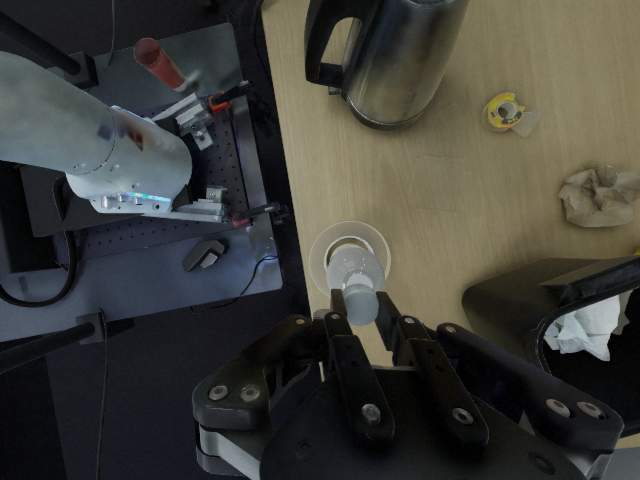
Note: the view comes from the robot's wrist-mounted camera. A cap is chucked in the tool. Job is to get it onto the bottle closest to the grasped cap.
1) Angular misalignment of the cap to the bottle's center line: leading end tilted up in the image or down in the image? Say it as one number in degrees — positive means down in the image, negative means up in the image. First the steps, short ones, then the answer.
Leading end at [357, 301]
10 mm back along its center line: [359, 308]
If it were straight, that would be at [358, 305]
The difference has a component of 2.9 px down in the image
At about 1.46 px/mm, that's 2.9 / 1.46 = 2.0 mm
Its back end leans asin(2.0 / 10) = 12° that way, so its leading end points up in the image
=> -12
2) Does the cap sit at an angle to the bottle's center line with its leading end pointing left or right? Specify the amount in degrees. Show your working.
Leading end at [357, 301]
10 mm back along its center line: [359, 308]
If it were straight, that would be at [358, 305]
The difference has a component of 0.9 px right
At about 1.48 px/mm, that's 0.9 / 1.48 = 0.6 mm
Its back end leans asin(0.6 / 10) = 3° that way, so its leading end points left
=> 3° left
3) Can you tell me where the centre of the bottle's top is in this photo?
[359, 287]
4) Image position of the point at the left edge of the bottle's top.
[346, 287]
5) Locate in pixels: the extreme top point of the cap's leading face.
[358, 283]
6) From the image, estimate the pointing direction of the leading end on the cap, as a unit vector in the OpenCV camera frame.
[0.01, -0.22, 0.97]
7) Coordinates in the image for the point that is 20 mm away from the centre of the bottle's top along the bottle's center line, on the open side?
[362, 293]
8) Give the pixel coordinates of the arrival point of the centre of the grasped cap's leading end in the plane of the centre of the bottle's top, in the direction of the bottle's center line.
[354, 289]
